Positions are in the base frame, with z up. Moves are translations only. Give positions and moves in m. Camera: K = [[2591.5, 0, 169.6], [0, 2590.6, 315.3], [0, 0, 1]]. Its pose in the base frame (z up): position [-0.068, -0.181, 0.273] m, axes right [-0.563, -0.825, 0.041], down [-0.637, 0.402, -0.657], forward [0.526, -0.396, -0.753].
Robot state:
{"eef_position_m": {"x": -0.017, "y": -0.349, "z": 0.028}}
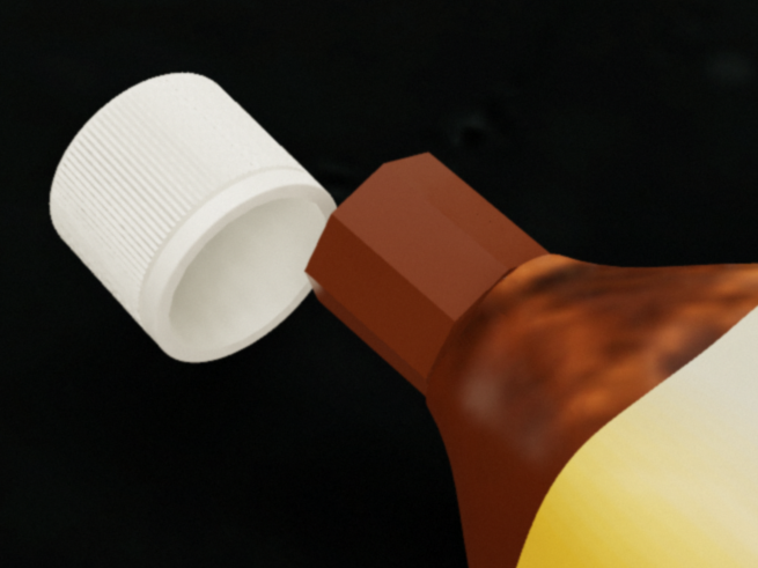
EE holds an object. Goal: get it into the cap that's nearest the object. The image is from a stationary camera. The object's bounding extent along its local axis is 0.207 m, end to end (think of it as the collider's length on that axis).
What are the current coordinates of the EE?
{"x": -0.017, "y": -0.349, "z": 0.028}

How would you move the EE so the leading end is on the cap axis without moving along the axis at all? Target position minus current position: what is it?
{"x": 0.000, "y": 0.014, "z": -0.007}
